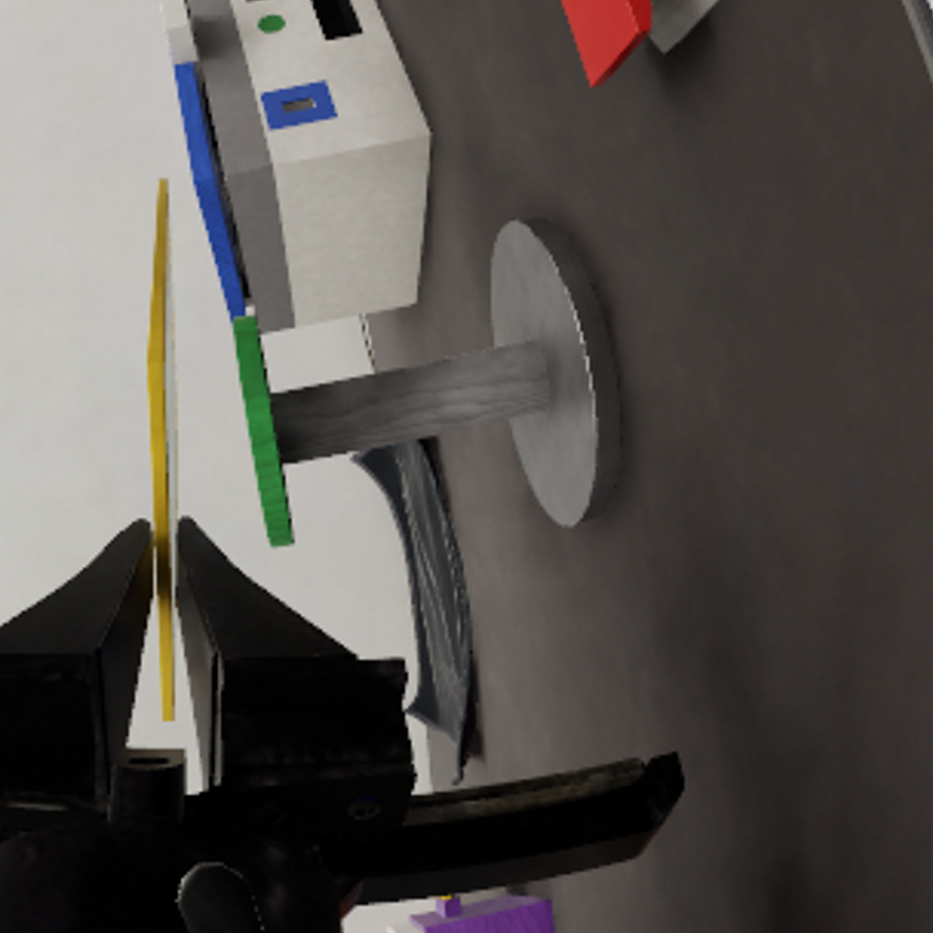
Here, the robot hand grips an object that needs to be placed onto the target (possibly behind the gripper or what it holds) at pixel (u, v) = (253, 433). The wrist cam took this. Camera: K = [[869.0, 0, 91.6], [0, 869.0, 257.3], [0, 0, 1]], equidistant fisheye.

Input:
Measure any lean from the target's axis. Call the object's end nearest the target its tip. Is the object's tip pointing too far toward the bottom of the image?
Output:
Yes

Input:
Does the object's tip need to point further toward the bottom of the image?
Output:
No

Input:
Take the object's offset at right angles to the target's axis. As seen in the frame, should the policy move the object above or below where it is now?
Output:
Below

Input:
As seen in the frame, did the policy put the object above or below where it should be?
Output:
Above

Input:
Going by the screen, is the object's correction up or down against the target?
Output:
The correction is down on the screen.

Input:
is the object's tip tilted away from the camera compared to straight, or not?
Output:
yes

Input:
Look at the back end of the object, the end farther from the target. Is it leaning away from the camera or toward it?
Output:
Toward it

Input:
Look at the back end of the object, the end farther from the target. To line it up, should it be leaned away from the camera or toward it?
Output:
Away
